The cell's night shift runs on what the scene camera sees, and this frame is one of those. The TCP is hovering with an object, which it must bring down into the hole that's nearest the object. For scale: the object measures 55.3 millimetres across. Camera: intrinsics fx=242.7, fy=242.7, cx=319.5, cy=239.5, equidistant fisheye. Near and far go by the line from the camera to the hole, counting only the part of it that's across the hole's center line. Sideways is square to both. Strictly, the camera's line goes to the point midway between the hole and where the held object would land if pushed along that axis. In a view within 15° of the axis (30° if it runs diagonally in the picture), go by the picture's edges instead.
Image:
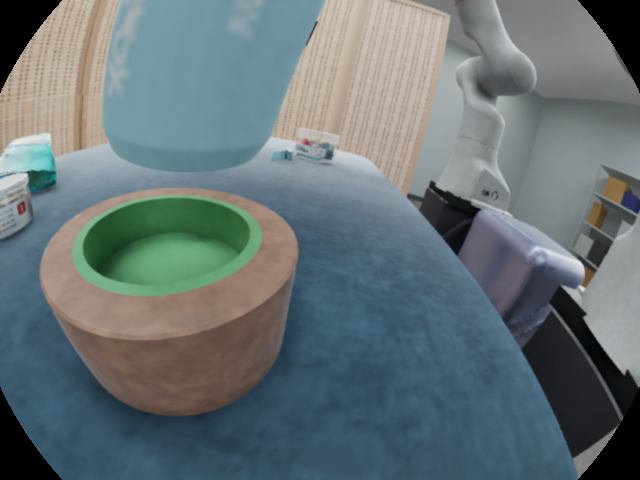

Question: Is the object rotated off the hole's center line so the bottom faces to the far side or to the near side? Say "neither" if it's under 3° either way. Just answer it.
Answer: far side
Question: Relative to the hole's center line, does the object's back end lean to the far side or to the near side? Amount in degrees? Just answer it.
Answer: near side, 15°
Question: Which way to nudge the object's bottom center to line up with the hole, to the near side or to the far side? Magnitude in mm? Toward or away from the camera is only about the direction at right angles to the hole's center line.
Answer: near side, 4 mm
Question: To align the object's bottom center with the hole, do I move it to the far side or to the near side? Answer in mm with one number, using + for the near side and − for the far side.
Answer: 4
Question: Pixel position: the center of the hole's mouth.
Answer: (165, 227)
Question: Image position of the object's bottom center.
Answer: (185, 135)
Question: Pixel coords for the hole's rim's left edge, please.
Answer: (86, 235)
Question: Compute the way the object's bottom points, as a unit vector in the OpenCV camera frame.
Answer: [-0.37, 0.72, 0.59]
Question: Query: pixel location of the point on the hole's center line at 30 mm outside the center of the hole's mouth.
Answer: (164, 138)
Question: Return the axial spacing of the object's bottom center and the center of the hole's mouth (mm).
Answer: 31 mm
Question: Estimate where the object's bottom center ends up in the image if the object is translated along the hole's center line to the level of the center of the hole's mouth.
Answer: (183, 221)
